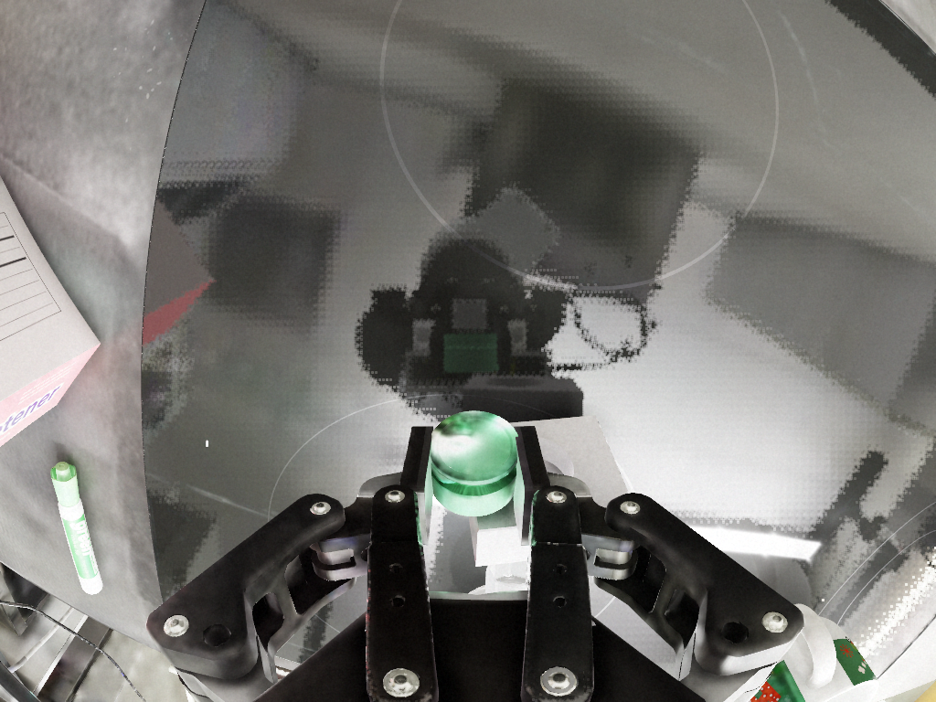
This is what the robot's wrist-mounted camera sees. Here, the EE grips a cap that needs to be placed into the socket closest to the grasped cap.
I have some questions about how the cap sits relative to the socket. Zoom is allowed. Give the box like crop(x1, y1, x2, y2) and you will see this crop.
crop(340, 392, 650, 702)
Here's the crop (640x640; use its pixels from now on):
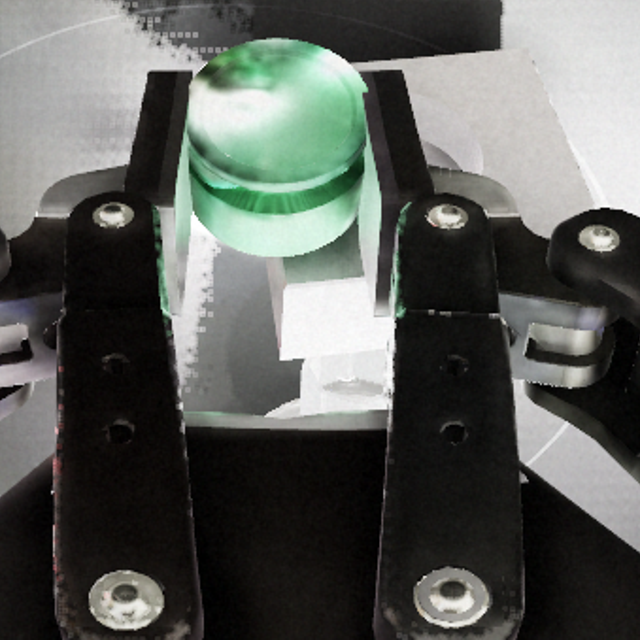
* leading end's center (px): (275, 181)
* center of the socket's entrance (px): (396, 153)
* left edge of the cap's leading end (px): (186, 171)
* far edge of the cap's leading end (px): (286, 112)
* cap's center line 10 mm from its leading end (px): (276, 145)
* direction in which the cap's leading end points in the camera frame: [0.01, 0.77, 0.63]
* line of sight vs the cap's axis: 36 degrees
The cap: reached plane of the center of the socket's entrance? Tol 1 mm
no
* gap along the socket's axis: 4.5 mm
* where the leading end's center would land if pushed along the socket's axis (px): (275, 197)
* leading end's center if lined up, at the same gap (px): (398, 137)
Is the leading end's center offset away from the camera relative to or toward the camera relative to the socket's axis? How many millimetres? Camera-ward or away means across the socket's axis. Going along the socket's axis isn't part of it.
12.5 mm toward
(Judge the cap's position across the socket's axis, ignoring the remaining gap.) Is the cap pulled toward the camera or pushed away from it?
pulled
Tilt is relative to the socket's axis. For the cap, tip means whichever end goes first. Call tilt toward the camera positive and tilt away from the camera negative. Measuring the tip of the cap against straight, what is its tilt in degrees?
-3°
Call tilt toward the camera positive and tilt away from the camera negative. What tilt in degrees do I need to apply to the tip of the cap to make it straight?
+3°
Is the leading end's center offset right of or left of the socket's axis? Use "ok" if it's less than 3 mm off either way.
left
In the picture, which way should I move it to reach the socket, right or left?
right
